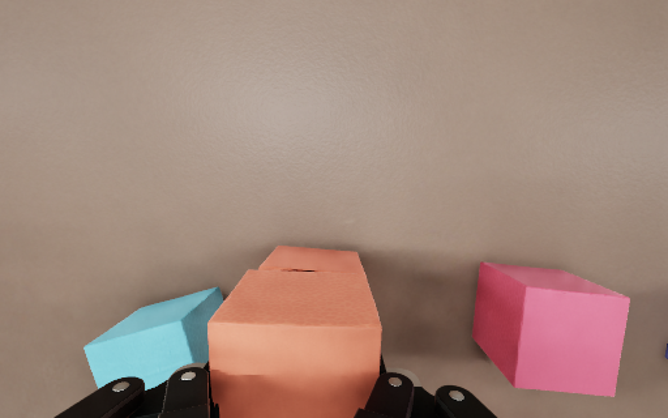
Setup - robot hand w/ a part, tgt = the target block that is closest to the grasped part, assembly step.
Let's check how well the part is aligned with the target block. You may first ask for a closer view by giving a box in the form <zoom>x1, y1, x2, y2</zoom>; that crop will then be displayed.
<zoom>190, 130, 460, 400</zoom>
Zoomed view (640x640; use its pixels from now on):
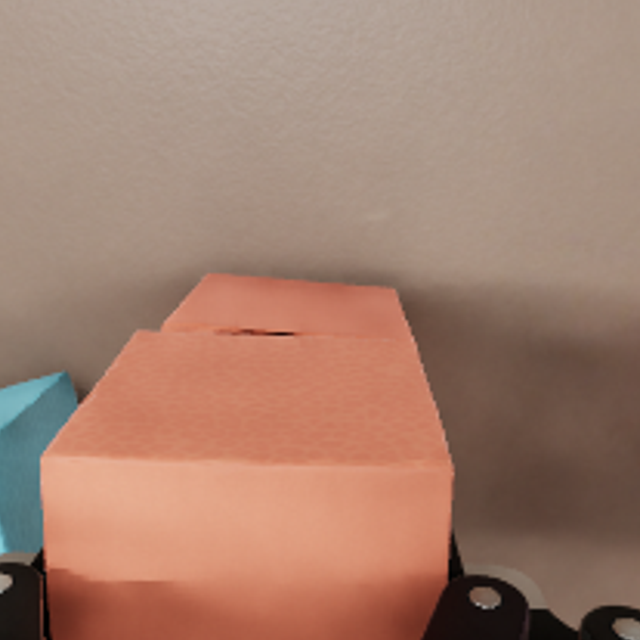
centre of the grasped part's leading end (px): (275, 459)
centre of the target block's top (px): (276, 462)
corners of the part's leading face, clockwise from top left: (136, 329), (416, 334), (408, 583), (141, 578)
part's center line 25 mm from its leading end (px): (264, 523)
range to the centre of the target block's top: 19.6 cm
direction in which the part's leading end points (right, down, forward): [0.00, -0.14, 0.99]
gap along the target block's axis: 9.3 mm
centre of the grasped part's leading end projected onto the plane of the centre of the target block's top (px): (279, 442)
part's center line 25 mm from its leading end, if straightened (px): (264, 515)
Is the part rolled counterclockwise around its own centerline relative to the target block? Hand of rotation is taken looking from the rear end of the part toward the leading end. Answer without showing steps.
yes
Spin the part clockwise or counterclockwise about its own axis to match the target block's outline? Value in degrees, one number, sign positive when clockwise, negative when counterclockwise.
4.5
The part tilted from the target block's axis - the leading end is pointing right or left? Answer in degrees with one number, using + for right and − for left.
-0.8
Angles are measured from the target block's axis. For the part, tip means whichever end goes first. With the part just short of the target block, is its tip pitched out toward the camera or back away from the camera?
Out toward the camera
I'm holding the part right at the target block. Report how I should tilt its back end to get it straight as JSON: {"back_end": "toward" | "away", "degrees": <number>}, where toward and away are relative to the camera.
{"back_end": "toward", "degrees": 3.4}
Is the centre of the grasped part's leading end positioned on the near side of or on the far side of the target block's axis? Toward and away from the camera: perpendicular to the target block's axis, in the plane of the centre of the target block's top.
near side
